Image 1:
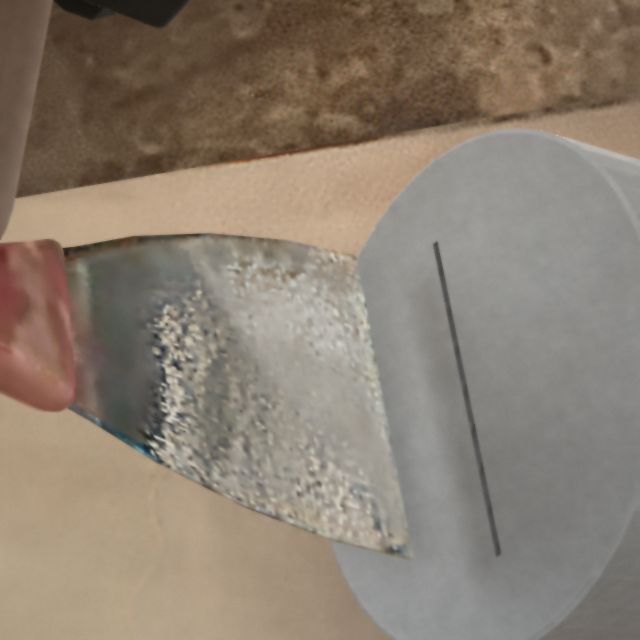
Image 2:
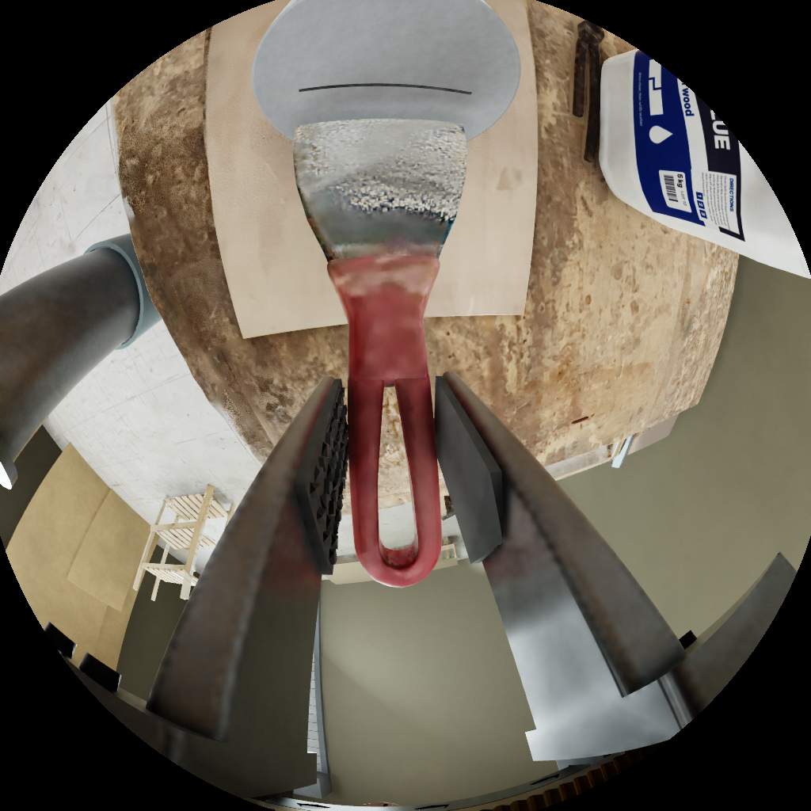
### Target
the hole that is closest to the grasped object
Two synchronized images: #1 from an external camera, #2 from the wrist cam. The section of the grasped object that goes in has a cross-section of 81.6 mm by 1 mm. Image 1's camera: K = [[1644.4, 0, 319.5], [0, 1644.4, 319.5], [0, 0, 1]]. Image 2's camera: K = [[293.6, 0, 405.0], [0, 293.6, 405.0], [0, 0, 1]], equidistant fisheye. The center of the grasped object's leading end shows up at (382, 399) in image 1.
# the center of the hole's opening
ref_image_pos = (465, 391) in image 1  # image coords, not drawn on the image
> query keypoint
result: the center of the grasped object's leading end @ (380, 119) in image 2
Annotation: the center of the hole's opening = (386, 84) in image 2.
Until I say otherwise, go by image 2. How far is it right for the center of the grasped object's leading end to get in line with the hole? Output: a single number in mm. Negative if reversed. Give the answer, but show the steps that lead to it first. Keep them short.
Leading end at (380, 119), hole at (386, 84)
Gap along the axis ≈ 13.8 mm
Pushed straight in, it lands at (379, 104)
Its miss has a component of 7.4 px left
Scale that way ≈ 2.08 px/mm
Offset = 7.4 / 2.08 = 3.6 mm
Answer: 3.6
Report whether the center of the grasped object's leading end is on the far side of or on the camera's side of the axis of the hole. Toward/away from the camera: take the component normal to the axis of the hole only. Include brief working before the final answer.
Image 2: leading end at (380, 119), hole at (386, 84)
Image 1: leading end at (382, 399), hole at (465, 391)
Let g be the gap along the axis, d the offset away from image 2's camera, and s the offset to the right in image 2
s ≈ -3.5 mm
In image 2 it looks 18.9 mm out along the axis: 0.52 g + 0.85 d + 0.02 s = 18.9
In image 1 it looks 19.0 mm out along the axis: 0.78 g + 0.5 d - 0.37 s = 19.0
Solving: g = 13.8 mm, d = 13.9 mm
Answer: far side
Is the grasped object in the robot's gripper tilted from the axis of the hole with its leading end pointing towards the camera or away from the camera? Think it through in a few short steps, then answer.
Leading end at (380, 119)
50 mm back along its center line: (381, 184)
If it were straight, that would be at (381, 190)
The difference has a component of 5.3 px towards the camera
At about 1.43 px/mm, that's 5.3 / 1.43 = 3.7 mm
Its tail end leans asin(3.7 / 50) = 4° that way, so its leading end points away from the camera
Answer: away
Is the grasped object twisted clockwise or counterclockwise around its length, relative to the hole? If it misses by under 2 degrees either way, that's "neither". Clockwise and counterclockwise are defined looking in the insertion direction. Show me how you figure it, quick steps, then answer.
Across its leading end, its midline runs from (295, 126) to (463, 124)
Matched to the hole, that would run from (295, 125) to (462, 125)
So it's rolled about 1° counterclockwise
Answer: neither
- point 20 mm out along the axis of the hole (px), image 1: (397, 379)
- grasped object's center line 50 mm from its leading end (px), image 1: (208, 359)
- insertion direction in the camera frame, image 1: [0.82, 0.16, 0.54]
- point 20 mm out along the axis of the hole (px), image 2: (387, 105)
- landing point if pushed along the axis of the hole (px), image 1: (427, 407)
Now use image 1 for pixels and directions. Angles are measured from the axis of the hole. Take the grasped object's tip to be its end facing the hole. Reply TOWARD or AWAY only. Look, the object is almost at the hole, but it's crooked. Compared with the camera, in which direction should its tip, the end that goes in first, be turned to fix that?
TOWARD
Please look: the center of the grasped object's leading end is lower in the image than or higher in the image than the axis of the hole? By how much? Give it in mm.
lower, 5.3 mm
